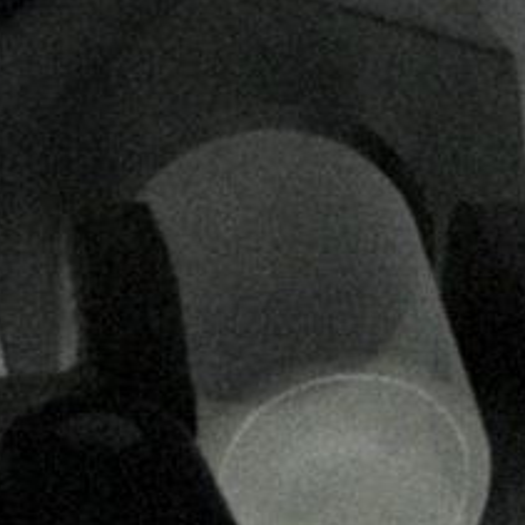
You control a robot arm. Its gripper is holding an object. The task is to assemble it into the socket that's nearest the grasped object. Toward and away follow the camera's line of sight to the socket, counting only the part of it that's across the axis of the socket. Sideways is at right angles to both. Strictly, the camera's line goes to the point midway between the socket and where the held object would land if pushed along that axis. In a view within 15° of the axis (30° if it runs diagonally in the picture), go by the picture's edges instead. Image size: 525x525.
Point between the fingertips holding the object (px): [288, 308]
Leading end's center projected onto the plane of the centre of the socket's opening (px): [252, 247]
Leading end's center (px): [264, 270]
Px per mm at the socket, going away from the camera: 9.9
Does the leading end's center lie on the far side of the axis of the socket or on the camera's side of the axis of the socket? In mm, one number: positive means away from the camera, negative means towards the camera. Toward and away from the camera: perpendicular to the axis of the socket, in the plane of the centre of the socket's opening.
-2
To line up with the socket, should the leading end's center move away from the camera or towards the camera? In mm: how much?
2 mm away
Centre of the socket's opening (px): [264, 264]
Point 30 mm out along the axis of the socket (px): [349, 436]
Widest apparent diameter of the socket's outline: 347 px
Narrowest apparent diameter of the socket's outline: 302 px
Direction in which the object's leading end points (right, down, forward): [0.00, -0.39, 0.92]
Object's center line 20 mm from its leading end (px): [303, 384]
